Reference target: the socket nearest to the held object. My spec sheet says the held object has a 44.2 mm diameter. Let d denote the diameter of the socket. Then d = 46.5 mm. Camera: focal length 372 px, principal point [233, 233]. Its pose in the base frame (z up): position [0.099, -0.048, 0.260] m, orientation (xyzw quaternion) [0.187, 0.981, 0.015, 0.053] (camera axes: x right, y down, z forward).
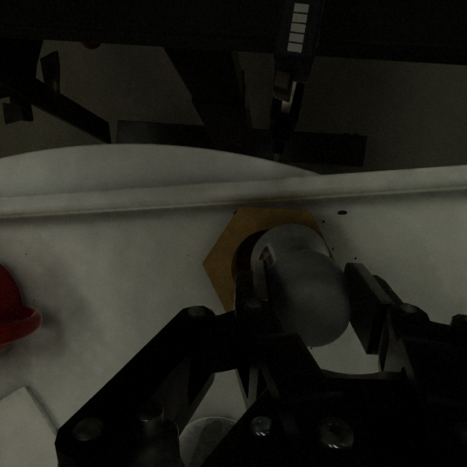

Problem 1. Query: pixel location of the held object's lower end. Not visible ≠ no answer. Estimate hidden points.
[289, 261]
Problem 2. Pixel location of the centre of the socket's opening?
[270, 269]
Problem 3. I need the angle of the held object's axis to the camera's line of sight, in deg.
20°
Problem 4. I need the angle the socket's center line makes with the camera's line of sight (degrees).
8°
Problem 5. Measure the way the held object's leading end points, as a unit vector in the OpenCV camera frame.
[0.00, -0.23, 0.97]
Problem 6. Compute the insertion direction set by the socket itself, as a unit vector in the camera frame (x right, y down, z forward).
[0.10, -0.05, 0.99]
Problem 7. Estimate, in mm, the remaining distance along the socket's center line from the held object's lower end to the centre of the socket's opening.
Hard to tell when looking along the axis: about 0 to 10 mm. A side view would settle it.
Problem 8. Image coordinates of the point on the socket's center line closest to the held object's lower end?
[270, 270]
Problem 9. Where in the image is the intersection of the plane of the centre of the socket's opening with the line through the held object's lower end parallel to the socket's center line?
[289, 260]
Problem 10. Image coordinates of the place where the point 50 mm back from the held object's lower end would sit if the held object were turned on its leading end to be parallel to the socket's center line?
[295, 275]
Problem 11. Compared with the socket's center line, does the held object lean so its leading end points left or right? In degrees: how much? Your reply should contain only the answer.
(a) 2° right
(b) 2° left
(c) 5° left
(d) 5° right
c
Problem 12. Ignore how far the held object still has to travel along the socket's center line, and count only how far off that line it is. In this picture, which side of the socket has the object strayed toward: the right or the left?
It has strayed toward the right.
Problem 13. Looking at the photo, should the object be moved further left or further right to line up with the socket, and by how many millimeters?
Further left, 10.7 mm
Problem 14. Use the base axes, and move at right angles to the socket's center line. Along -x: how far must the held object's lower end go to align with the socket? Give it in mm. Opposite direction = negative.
-11.9
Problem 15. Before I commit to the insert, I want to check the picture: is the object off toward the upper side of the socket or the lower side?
It's off toward the upper side in the picture.
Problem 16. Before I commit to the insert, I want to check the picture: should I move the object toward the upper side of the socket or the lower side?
Move it toward the lower side in the picture.
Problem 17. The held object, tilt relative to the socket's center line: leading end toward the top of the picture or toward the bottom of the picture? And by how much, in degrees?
Up, 11°
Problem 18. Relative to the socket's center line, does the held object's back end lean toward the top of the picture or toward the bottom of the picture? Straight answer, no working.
Down
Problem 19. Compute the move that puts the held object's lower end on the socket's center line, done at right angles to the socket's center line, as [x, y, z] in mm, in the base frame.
[11.9, 1.0, 0.0]
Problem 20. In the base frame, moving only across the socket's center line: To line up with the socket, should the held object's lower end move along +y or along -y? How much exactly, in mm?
+y, 1.0 mm
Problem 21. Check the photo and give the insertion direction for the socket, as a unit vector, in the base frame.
[0.00, 0.00, -1.00]
